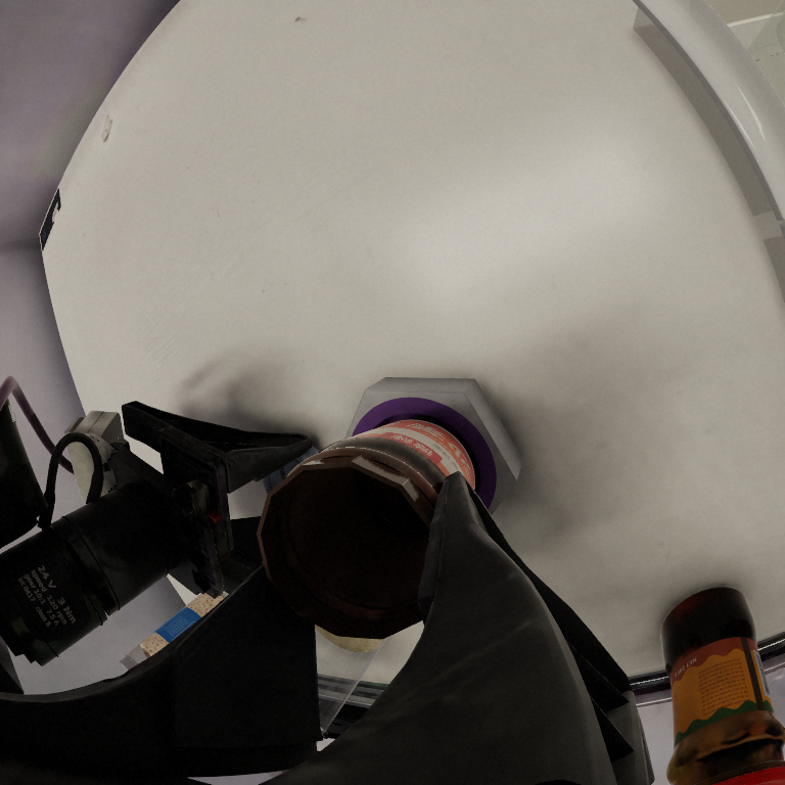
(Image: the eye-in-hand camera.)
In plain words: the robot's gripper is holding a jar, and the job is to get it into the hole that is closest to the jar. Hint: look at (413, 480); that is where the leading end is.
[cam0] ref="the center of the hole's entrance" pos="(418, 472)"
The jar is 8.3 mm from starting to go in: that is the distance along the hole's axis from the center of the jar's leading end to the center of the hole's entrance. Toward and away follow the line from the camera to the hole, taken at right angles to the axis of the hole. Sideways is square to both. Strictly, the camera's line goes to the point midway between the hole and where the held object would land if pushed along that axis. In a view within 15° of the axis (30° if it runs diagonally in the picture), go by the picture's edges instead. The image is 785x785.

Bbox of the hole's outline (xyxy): [362, 413, 480, 525]
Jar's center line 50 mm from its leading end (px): (387, 509)
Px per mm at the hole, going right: 1.9
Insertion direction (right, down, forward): [0.40, -0.28, 0.87]
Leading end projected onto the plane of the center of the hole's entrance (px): (419, 472)
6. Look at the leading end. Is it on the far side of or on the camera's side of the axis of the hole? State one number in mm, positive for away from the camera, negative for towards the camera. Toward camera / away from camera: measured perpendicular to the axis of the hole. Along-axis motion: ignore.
-0.6
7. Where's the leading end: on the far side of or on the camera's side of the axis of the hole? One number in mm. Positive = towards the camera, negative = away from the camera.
0.6
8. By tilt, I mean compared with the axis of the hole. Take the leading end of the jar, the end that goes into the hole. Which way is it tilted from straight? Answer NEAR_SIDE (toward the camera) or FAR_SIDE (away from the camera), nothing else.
FAR_SIDE
